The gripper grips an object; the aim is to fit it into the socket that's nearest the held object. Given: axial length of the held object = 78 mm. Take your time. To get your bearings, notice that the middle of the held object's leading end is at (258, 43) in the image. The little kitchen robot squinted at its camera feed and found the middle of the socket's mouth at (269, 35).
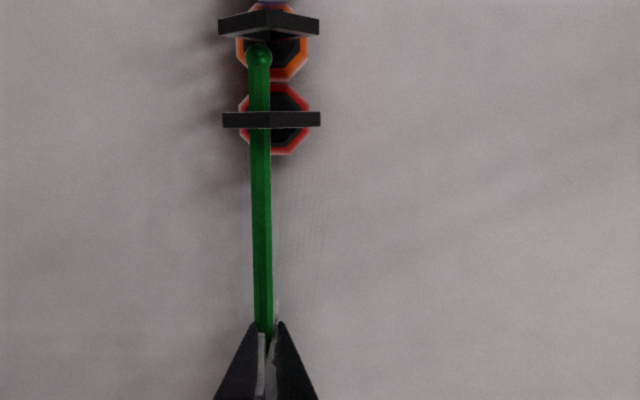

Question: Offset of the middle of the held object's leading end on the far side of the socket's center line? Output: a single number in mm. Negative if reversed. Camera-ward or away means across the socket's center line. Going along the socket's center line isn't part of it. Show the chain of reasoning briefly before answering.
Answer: Leading end at (258, 43), socket at (269, 35)
Gap along the axis ≈ 1.1 mm
Pushed straight in, it lands at (258, 37)
Its miss has a component of 2.6 px away from the camera
Scale that way ≈ 0.89 px/mm
Offset = 2.6 / 0.89 = 2.9 mm
So: 2.9
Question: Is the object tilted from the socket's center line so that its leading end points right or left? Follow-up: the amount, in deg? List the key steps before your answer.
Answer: Leading end at (258, 43)
50 mm back along its center line: (263, 288)
If it were straight, that would be at (266, 288)
The difference has a component of 3.4 px left
At about 4.74 px/mm, that's 3.4 / 4.74 = 0.7 mm
Its tail end leans asin(0.7 / 50) = 1° that way, so its leading end points right
So: Right, 1°
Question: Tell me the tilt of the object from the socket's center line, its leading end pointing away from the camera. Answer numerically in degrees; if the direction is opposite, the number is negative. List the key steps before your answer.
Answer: Leading end at (258, 43)
50 mm back along its center line: (263, 288)
If it were straight, that would be at (266, 288)
The difference has a component of 0.3 px away from the camera
At about 1.64 px/mm, that's 0.3 / 1.64 = 0.2 mm
Its tail end leans asin(0.2 / 50) = 0° that way
So: 0
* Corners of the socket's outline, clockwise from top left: (237, 35), (267, 29), (300, 35), (270, 40)
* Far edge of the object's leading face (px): (258, 45)
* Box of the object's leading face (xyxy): [245, 41, 270, 45]
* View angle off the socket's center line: 81°
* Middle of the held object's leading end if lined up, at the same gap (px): (269, 41)
